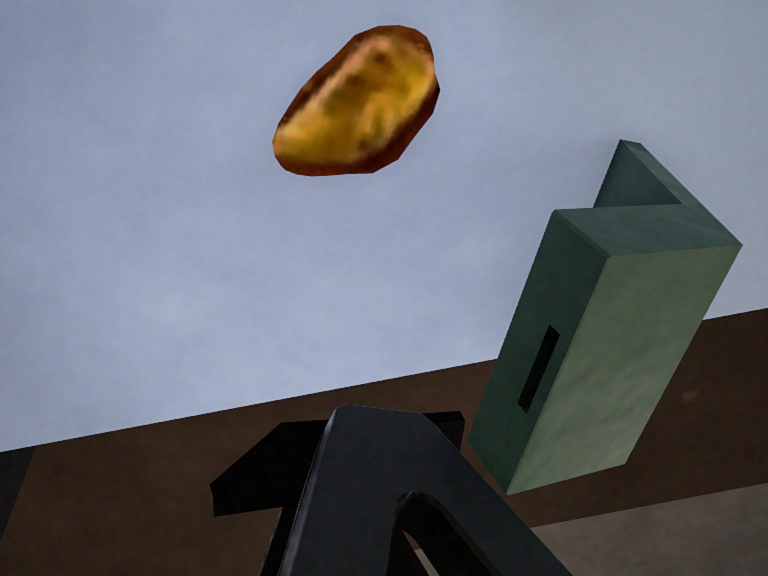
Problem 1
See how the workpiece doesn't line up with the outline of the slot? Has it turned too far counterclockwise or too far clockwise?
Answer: clockwise

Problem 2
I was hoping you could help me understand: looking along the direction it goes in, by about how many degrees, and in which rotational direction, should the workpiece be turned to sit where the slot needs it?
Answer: 8° counterclockwise

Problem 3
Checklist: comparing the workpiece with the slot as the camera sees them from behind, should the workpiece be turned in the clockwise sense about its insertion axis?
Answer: No

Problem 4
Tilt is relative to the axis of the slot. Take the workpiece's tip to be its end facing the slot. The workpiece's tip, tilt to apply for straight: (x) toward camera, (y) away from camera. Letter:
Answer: y

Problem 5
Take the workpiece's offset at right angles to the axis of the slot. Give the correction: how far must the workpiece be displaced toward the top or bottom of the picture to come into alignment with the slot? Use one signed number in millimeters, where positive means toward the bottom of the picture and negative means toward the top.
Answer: -8.4 mm

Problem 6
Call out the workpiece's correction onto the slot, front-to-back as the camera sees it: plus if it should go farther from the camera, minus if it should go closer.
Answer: +4.1 mm

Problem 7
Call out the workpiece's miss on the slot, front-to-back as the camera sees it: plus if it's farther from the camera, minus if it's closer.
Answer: -4.1 mm
